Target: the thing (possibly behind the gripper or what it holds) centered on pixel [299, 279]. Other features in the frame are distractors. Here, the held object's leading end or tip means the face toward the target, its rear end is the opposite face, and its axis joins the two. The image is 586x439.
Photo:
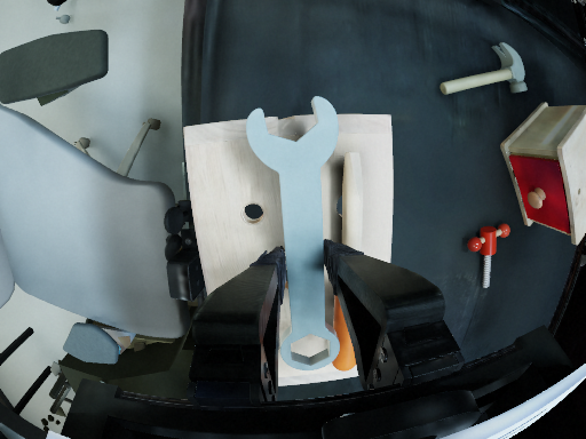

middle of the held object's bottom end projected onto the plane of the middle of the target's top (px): [301, 241]
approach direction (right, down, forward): [-0.07, -0.25, 0.97]
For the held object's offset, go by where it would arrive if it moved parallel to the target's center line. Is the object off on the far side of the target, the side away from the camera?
No
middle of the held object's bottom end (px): [305, 253]
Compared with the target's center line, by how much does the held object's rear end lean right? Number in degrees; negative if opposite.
-2
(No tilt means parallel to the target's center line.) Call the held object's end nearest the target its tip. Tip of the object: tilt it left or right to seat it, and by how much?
Left by 2°
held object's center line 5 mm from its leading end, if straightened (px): [306, 257]
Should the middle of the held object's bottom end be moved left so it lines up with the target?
yes
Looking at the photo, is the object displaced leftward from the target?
No
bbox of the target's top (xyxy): [182, 114, 392, 388]
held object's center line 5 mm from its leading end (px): [306, 257]
